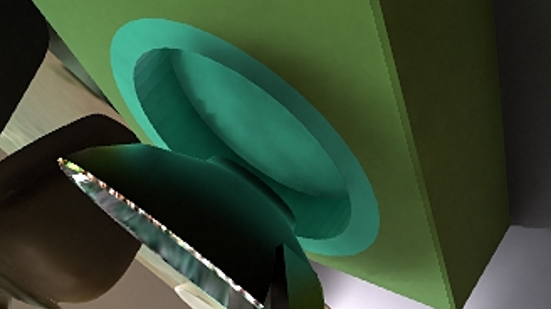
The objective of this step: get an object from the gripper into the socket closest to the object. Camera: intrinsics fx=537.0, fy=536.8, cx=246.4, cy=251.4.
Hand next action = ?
Tilt the object's rear end 7 degrees toward the camera, pivoting on its leading end. Shift the object 9.4 mm left and 3.9 mm away from the camera. Then guide it straight in.
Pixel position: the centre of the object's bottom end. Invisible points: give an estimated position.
(253, 192)
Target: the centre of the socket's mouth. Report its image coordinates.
(237, 156)
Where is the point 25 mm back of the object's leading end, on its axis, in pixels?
(195, 264)
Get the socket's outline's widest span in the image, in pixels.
268 px
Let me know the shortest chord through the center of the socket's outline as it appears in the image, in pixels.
110 px
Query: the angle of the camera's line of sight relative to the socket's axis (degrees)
66 degrees
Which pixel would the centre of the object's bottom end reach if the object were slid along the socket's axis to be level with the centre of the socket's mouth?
(267, 173)
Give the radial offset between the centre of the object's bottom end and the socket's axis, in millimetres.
10.2 mm
